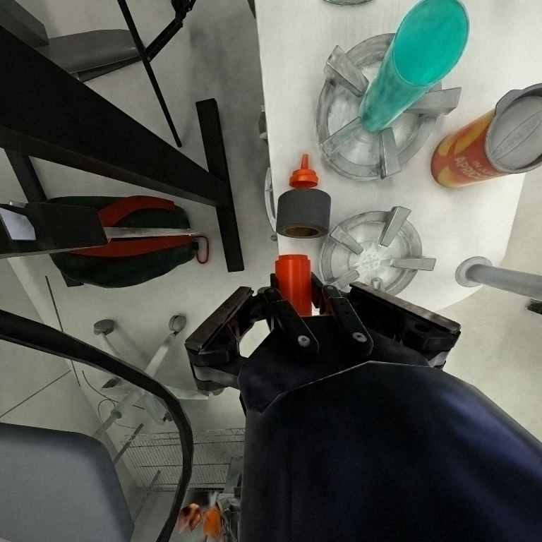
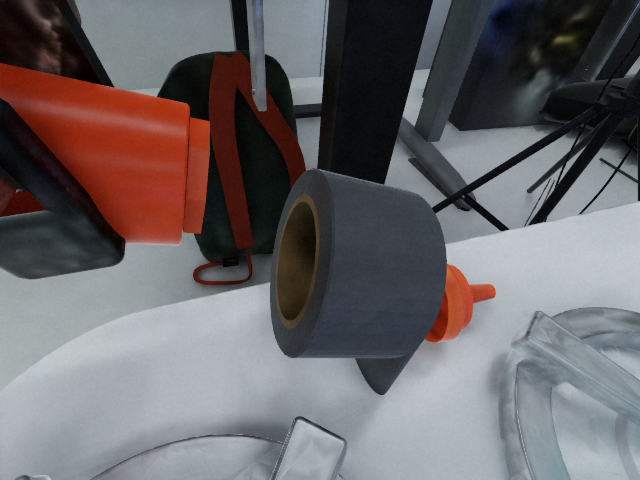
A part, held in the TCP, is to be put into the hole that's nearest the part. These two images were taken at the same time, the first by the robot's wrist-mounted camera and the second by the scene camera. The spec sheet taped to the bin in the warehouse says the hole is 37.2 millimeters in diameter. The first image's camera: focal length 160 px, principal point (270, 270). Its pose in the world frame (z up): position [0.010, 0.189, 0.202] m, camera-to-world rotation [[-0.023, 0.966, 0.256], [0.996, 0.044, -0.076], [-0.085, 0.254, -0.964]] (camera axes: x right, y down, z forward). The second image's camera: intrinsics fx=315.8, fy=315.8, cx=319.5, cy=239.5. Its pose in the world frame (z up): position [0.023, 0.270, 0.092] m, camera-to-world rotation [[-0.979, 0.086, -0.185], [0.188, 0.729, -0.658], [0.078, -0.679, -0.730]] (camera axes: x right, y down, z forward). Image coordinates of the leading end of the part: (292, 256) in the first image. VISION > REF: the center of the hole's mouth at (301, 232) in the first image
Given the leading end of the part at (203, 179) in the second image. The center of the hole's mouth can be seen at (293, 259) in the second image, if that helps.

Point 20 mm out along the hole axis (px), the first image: (300, 250)
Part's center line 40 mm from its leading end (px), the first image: (292, 295)
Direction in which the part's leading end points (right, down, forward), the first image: [0.00, -1.00, 0.02]
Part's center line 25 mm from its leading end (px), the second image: (89, 164)
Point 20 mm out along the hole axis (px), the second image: (228, 251)
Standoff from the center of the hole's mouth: 29.5 mm
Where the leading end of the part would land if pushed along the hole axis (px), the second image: (308, 200)
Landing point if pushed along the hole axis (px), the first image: (294, 227)
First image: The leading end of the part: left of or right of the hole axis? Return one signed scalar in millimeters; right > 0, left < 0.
-7.5
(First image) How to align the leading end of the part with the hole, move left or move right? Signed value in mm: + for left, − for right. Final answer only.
-7.5
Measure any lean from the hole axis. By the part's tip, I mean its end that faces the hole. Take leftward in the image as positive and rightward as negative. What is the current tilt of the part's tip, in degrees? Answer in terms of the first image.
4°
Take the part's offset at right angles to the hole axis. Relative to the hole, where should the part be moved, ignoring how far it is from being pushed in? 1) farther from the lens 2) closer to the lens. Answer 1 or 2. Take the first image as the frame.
1
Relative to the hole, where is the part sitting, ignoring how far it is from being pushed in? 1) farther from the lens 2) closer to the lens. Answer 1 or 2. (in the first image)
2
